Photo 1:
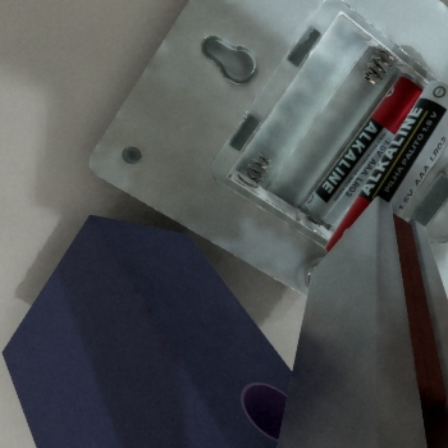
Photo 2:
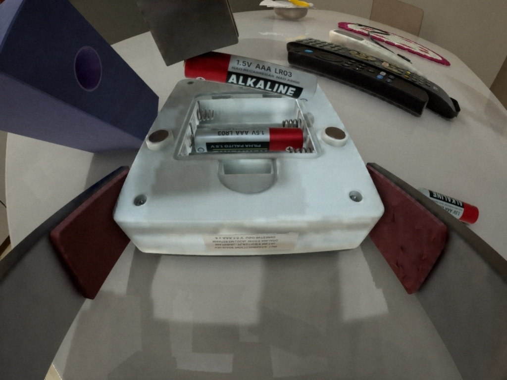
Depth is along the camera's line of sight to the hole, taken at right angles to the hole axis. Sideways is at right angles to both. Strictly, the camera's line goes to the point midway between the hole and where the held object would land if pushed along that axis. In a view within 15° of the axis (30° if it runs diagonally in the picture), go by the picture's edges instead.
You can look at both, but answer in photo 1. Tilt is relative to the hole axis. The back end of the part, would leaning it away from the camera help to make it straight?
No

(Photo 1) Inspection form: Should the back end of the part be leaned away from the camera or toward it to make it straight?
The back end should be leaned 13° toward the camera.

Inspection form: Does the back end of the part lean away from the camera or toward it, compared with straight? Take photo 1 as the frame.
The back end leans 13° away from the camera.

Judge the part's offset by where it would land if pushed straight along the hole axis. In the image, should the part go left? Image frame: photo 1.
No

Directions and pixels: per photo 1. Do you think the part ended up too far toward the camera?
No

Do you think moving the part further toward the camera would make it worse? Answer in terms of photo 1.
No

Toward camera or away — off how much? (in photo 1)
4 mm away from the camera.
